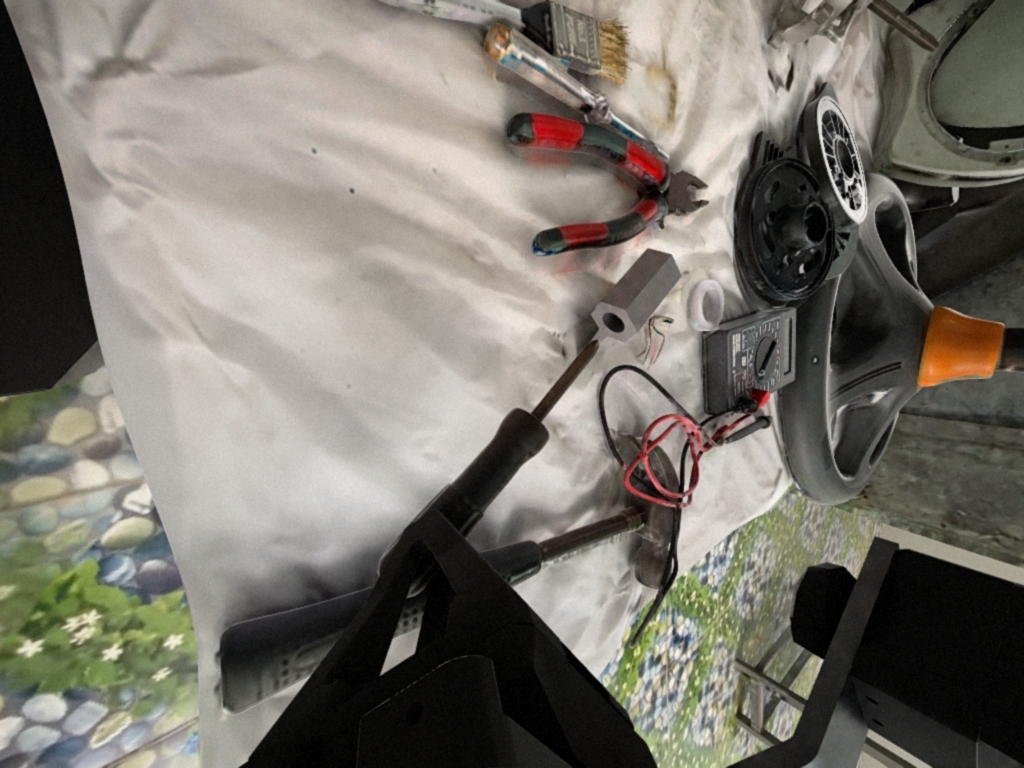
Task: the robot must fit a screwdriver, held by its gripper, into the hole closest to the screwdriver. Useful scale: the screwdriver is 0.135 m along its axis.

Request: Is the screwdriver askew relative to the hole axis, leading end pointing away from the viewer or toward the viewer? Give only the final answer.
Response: Toward
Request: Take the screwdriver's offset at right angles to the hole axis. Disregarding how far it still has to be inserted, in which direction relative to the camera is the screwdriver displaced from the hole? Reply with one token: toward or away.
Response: toward
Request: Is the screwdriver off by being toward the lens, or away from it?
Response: Toward the lens, 3.8 mm.
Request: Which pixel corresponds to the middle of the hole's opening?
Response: (613, 322)
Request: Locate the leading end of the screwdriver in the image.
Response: (598, 340)
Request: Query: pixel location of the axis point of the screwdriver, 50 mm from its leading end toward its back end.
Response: (531, 419)
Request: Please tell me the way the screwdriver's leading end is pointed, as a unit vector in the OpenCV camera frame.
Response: [0.64, -0.71, 0.30]
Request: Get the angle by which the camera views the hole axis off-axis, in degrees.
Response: 53°
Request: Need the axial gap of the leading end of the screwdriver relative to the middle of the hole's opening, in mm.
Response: 15.9 mm
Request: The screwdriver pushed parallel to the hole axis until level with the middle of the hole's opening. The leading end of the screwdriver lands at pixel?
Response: (616, 318)
